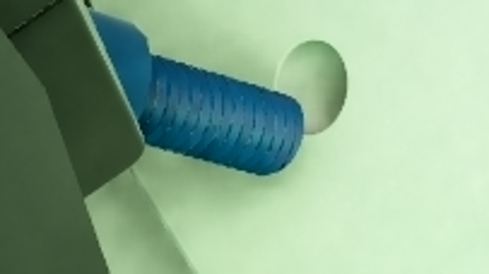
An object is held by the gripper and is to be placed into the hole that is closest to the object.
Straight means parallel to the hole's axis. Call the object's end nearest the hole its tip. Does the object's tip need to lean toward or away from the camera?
It needs to lean away from the camera.

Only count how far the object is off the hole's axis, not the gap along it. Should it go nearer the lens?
Yes

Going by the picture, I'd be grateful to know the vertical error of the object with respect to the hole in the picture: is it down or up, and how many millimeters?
Down, 5.1 mm

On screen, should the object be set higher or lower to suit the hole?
higher

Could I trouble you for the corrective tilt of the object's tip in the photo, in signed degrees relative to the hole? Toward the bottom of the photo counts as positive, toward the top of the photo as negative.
-6°

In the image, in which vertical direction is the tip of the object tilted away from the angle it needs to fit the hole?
Down

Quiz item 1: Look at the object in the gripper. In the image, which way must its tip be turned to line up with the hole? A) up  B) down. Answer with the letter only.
A
